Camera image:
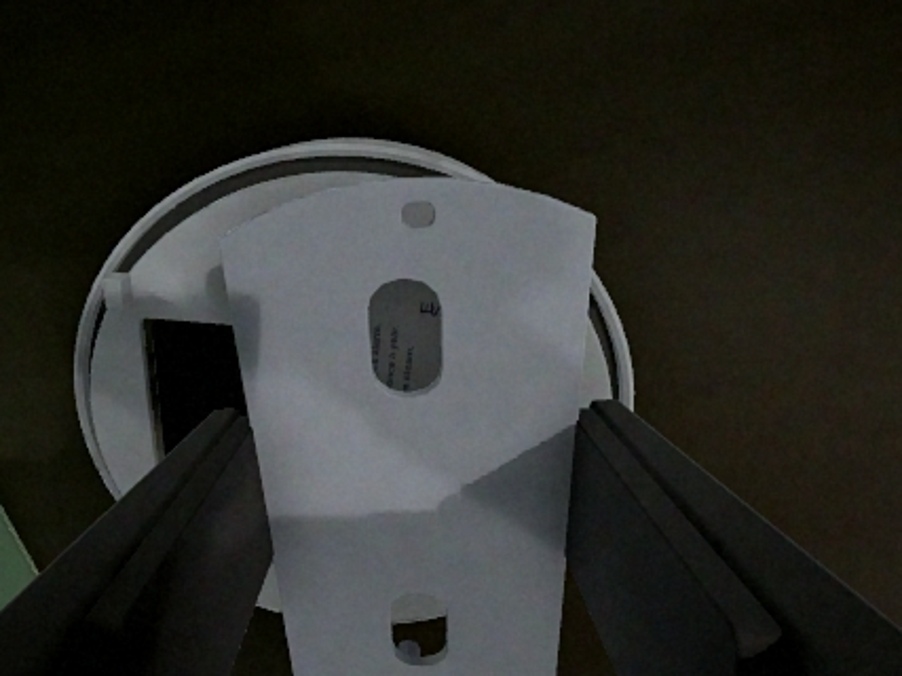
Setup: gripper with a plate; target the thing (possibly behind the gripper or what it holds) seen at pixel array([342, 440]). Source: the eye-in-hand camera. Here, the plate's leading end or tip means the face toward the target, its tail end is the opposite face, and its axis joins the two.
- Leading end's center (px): (412, 478)
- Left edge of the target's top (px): (89, 421)
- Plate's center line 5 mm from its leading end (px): (412, 501)
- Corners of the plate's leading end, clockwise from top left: (401, 240), (434, 240), (420, 649), (396, 647)
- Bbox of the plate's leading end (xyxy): [396, 240, 434, 649]
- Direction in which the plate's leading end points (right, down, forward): [0.08, -0.39, 0.92]
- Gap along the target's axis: 16.3 mm
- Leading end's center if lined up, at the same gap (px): (332, 503)
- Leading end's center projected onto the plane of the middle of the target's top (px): (410, 417)
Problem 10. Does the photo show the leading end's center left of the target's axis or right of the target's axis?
Right
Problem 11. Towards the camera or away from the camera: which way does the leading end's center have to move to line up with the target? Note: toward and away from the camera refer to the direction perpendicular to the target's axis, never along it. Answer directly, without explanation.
Away
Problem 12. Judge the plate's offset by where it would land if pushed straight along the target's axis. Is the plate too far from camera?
No
